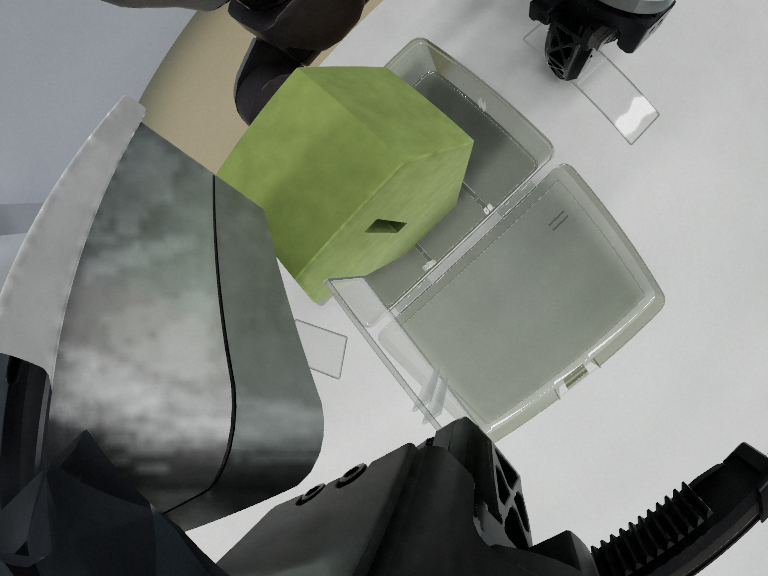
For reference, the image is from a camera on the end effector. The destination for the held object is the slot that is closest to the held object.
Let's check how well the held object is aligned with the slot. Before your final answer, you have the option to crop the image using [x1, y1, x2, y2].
[190, 130, 550, 490]
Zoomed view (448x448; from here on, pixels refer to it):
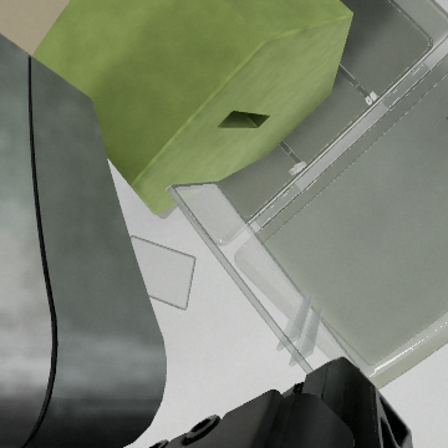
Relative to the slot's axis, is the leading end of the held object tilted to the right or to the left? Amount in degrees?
4° right
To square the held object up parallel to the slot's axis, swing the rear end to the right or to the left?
right
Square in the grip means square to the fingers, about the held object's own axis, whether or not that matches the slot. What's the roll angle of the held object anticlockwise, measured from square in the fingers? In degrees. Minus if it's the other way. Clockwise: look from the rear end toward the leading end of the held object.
1
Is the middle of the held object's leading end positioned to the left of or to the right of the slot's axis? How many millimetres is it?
26.6 mm left
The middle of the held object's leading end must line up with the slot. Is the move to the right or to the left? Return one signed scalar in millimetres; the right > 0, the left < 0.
26.6
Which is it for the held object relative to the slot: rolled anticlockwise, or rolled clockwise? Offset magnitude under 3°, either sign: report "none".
clockwise
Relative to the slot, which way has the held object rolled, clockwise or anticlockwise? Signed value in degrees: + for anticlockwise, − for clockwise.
-6
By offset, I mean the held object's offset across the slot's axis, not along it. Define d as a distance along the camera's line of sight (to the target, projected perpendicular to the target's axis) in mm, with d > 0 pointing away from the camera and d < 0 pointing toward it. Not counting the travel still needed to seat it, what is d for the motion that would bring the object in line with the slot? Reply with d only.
14.9
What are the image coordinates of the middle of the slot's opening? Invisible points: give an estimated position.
(247, 120)
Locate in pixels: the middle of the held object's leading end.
(194, 184)
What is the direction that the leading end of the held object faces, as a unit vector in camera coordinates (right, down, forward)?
[-0.60, -0.79, 0.11]
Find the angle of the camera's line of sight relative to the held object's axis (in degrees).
79
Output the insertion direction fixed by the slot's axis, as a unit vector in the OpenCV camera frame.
[-0.66, -0.74, 0.10]
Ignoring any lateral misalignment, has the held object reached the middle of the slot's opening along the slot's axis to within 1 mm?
no
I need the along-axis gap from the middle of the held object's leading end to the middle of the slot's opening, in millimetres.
7.2
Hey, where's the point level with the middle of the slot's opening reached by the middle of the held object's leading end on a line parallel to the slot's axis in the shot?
(179, 167)
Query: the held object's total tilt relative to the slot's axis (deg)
4
